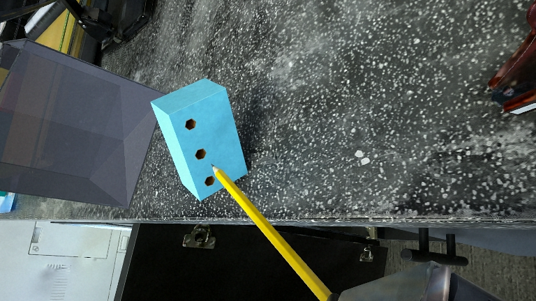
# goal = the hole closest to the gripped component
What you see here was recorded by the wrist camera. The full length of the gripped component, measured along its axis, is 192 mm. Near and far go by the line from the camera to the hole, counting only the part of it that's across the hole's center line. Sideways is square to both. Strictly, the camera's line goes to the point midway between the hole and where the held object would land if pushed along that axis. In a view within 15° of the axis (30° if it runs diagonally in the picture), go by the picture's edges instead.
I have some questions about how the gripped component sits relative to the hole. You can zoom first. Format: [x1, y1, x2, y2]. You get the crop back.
[170, 110, 270, 210]
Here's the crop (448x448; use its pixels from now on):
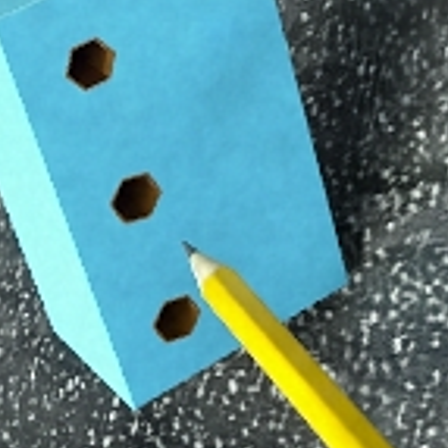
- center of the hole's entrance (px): [136, 198]
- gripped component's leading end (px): [183, 242]
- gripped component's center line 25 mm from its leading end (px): [248, 317]
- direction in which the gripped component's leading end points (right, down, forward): [-0.52, -0.44, 0.73]
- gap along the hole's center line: 13 mm
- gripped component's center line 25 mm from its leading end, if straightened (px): [260, 305]
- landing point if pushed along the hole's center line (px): [146, 212]

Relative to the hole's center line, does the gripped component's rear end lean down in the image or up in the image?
down

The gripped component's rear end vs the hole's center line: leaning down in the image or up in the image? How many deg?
6.2 deg down

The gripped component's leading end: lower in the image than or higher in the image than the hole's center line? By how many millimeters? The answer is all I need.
1 mm lower

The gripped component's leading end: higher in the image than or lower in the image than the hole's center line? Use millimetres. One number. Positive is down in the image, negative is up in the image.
+1

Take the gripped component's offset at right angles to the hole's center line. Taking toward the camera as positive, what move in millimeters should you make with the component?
4 mm

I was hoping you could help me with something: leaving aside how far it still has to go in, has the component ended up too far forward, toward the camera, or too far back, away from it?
back
